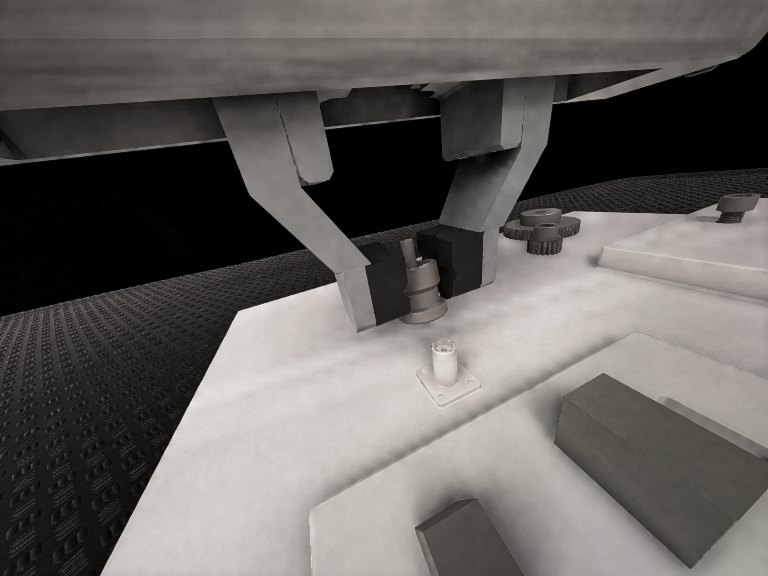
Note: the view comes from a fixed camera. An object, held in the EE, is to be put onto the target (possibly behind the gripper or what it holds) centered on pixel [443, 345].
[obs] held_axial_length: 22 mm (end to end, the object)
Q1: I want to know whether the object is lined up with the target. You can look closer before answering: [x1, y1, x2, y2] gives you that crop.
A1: [300, 170, 520, 390]
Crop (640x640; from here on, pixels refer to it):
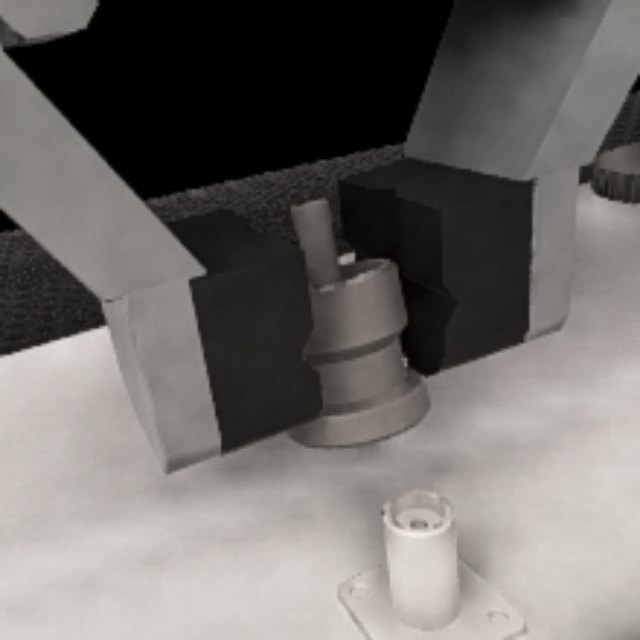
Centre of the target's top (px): x=417, y=510
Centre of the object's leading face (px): x=357, y=419
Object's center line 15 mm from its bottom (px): x=325, y=276
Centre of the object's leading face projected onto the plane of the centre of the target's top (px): x=373, y=549
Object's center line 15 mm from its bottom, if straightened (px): x=339, y=281
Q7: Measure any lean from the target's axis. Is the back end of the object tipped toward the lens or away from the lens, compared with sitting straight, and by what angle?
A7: Away from the lens, 11°
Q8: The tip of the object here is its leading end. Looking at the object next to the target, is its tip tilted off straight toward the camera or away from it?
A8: Its tip is tilted off toward the camera.
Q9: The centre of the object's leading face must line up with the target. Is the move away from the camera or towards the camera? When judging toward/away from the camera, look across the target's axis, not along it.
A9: Away
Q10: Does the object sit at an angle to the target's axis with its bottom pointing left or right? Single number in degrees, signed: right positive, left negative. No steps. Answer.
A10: 6
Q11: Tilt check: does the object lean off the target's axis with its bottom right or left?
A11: Right
